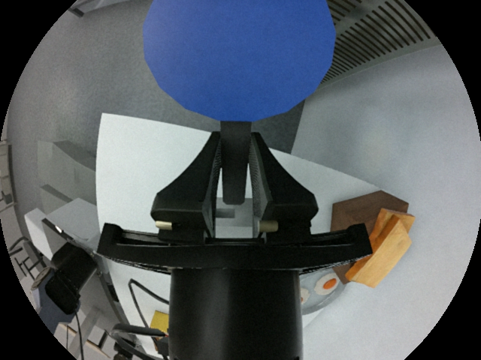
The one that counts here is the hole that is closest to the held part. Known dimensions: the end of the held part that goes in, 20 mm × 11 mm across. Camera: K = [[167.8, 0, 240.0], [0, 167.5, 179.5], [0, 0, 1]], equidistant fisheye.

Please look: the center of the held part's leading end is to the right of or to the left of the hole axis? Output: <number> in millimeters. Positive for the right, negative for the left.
8.4
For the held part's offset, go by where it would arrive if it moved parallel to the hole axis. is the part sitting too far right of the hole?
yes
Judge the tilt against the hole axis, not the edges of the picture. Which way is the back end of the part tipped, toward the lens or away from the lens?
Away from the lens
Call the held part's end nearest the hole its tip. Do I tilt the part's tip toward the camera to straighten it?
No.
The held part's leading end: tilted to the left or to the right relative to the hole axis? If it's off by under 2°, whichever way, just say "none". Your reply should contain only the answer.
none
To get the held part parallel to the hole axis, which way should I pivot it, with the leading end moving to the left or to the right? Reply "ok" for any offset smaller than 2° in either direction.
ok
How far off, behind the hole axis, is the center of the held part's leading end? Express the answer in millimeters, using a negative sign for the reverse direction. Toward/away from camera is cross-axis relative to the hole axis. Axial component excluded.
1.8
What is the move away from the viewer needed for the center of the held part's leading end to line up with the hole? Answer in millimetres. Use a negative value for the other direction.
-1.8
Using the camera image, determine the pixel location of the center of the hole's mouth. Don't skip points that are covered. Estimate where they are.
(225, 213)
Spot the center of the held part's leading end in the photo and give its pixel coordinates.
(233, 203)
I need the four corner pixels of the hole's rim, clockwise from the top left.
(215, 208), (235, 208), (235, 218), (214, 217)
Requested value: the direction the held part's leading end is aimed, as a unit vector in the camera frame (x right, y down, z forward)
[-0.04, 0.75, 0.66]
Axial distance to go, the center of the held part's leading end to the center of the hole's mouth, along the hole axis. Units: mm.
15.0 mm
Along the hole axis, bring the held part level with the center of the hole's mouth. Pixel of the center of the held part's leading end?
(233, 211)
